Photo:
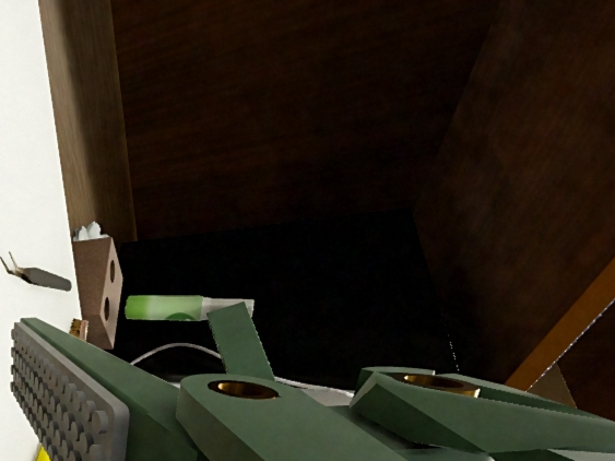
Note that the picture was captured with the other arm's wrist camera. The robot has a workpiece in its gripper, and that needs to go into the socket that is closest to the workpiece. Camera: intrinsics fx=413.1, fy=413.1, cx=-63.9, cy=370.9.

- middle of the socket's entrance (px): (106, 309)
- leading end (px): (127, 307)
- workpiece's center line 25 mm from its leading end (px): (160, 308)
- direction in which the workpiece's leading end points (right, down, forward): [-0.82, -0.11, 0.55]
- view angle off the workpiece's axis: 80.1°
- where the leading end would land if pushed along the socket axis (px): (105, 308)
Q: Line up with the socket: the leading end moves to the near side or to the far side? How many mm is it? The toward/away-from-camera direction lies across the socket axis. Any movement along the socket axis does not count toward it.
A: Hard to tell from this view: somewhere between 1.0 mm to the far side and 19.0 mm to the far side. I'd look again from closer, or from another side.
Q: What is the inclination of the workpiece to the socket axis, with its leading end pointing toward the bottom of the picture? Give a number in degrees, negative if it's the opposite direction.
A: -3.8
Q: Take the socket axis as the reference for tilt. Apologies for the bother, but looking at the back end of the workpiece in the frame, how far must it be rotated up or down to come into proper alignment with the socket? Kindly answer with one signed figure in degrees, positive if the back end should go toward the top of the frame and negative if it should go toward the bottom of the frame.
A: +3.8°
